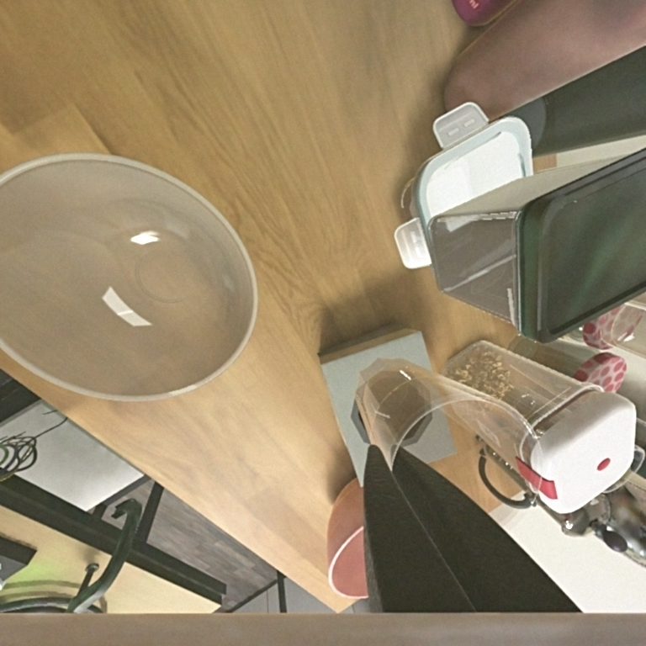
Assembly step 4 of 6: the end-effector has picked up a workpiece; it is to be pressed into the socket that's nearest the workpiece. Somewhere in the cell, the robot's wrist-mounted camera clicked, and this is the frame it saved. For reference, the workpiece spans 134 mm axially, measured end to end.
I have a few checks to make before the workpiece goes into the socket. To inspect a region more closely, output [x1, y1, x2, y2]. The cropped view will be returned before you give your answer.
[270, 300, 510, 540]
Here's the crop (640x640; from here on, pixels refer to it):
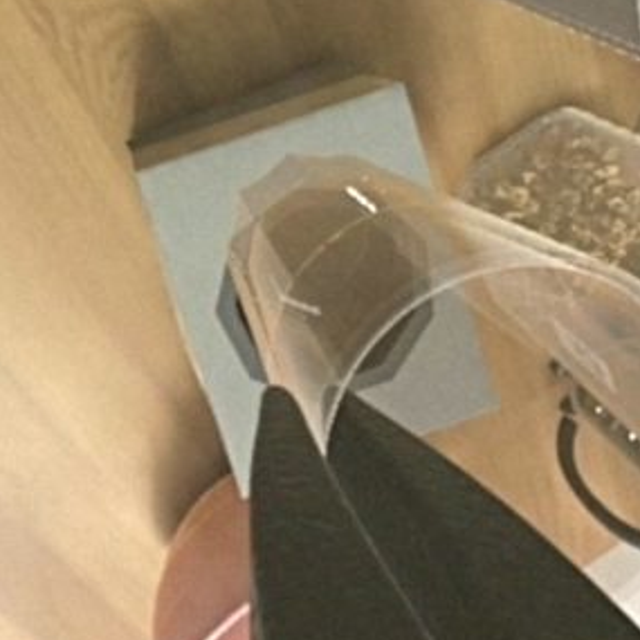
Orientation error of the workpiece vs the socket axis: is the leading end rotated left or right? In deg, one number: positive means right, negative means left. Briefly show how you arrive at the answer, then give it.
Leading end at (311, 235)
50 mm back along its center line: (360, 287)
If it were straight, that would be at (360, 285)
The difference has a component of 0.2 px right
At about 3.08 px/mm, that's 0.2 / 3.08 = 0.1 mm
Its back end leans asin(0.1 / 50) = 0° that way
So: 0
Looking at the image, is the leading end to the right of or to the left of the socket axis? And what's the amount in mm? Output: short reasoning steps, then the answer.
Leading end at (311, 235), socket at (326, 294)
Gap along the axis ≈ 7.9 mm
Pushed straight in, it lands at (305, 228)
Its miss has a component of 22.2 px left
Scale that way ≈ 2.42 px/mm
Offset = 22.2 / 2.42 = 9.2 mm
So: Left, 9.2 mm
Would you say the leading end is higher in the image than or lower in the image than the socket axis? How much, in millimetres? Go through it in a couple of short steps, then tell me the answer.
Leading end at (311, 235), socket at (326, 294)
Gap along the axis ≈ 7.9 mm
Pushed straight in, it lands at (305, 228)
Its miss has a component of 66.4 px toward the top of the picture
Scale that way ≈ 2.41 px/mm
Offset = 66.4 / 2.41 = 27.6 mm
So: Higher, 27.6 mm
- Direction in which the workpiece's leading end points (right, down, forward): [-0.06, -0.07, 1.00]
